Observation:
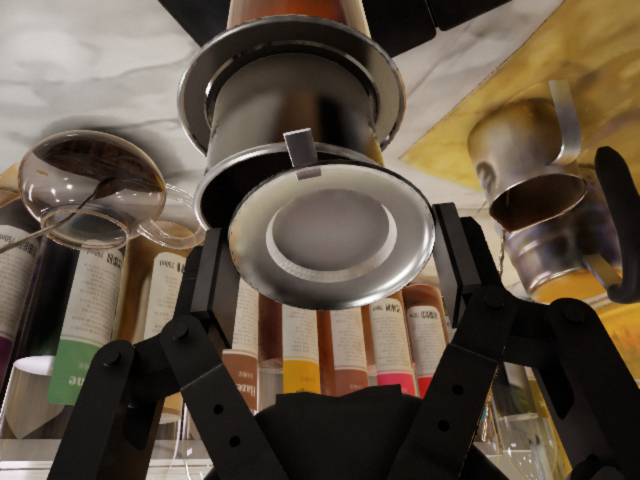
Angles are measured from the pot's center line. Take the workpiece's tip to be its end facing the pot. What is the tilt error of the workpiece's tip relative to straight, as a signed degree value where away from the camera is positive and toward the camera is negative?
+16°
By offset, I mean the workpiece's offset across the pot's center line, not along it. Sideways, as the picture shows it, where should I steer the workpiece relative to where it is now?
Further left
